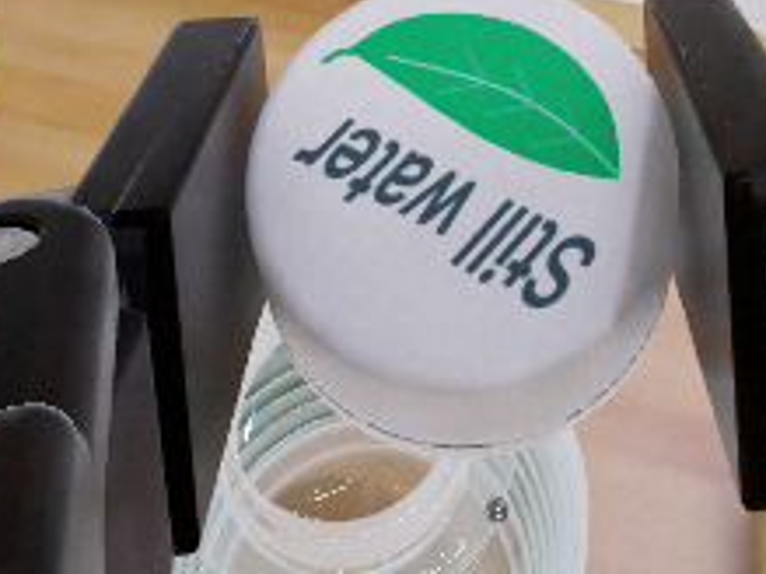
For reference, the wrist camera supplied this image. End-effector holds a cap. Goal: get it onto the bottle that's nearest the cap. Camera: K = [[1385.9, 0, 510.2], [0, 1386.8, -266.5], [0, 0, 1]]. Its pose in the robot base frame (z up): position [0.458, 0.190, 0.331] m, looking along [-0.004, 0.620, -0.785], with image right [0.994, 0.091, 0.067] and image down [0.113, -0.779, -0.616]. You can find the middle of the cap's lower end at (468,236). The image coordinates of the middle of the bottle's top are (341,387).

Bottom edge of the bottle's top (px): (330,547)
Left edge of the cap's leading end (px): (266,238)
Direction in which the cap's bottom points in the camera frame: [0.01, 0.65, 0.76]
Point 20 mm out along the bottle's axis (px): (334,327)
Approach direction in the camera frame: [-0.07, 0.62, 0.78]
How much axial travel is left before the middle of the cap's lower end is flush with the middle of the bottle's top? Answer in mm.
Unclear from nearly end-on: roughly 21 to 36 mm. A side view would settle it.
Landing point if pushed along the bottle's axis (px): (457,324)
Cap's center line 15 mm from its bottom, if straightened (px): (477,168)
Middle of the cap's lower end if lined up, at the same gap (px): (331,308)
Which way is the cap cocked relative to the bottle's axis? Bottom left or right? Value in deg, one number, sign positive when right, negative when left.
4
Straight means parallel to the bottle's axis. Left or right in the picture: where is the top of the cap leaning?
Left
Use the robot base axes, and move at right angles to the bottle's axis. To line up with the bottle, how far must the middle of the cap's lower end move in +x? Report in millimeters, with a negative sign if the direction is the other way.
-10.0
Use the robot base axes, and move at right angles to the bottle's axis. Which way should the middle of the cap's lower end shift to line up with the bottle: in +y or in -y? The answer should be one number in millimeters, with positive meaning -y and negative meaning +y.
6.7
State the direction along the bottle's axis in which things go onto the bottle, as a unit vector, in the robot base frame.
[0.00, 0.00, -1.00]
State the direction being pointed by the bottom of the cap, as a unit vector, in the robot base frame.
[0.08, -0.04, -1.00]
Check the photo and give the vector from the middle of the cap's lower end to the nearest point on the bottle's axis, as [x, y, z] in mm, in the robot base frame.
[-10.0, -6.7, 0.0]
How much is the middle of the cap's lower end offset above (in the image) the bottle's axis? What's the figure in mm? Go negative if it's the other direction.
5.8
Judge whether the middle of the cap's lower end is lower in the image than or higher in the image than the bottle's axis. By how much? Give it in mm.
Higher, 5.8 mm
